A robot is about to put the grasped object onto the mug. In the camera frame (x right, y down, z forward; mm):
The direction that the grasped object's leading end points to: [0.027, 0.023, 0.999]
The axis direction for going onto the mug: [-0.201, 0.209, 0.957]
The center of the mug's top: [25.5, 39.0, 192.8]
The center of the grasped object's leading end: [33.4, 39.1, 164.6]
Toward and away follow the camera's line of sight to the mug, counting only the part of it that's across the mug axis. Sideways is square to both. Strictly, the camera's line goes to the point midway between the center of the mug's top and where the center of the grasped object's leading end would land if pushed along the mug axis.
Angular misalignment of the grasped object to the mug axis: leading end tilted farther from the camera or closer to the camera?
farther
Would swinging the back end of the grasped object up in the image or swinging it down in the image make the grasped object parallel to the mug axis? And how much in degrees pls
up, 11 degrees
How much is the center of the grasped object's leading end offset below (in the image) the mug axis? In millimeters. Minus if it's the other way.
6
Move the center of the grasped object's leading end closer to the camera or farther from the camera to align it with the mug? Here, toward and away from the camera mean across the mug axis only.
closer
